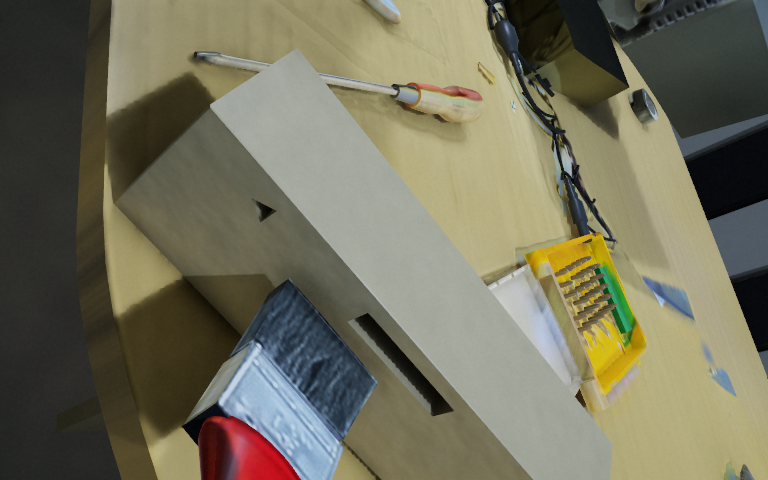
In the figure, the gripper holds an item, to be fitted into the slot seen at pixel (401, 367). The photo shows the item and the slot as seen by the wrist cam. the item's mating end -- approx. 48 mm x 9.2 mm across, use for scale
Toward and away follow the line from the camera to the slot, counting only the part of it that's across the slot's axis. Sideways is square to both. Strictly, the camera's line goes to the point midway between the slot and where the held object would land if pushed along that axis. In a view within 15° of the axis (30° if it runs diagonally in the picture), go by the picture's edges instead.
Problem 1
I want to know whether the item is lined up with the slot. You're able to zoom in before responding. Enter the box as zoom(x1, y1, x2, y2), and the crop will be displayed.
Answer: zoom(190, 120, 550, 480)
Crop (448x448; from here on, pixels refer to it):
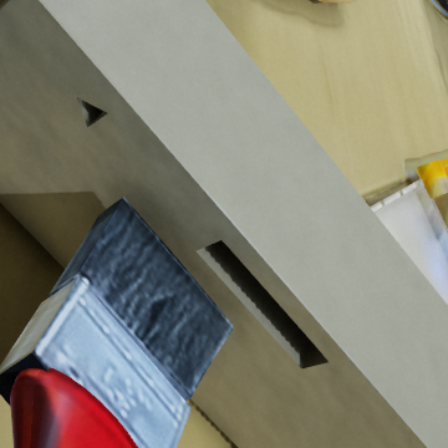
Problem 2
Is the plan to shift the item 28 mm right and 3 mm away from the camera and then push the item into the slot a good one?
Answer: Not yet. Swing the item's rear end 5 degrees left and 23 degrees away from the camera, pivoting on its leading end. Then make that move, and push it straight in.
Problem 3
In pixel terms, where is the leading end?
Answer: (168, 270)
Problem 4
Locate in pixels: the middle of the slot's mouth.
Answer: (263, 307)
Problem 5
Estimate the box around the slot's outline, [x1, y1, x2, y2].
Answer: [195, 239, 329, 369]
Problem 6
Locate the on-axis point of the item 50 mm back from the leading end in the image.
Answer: (114, 376)
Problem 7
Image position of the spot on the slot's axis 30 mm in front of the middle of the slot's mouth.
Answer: (223, 392)
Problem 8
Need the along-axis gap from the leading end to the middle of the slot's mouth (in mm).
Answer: 8 mm
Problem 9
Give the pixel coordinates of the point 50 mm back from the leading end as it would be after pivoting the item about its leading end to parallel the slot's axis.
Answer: (71, 422)
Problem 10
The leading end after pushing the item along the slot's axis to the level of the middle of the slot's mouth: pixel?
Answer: (179, 252)
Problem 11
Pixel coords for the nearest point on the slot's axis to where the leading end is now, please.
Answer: (254, 327)
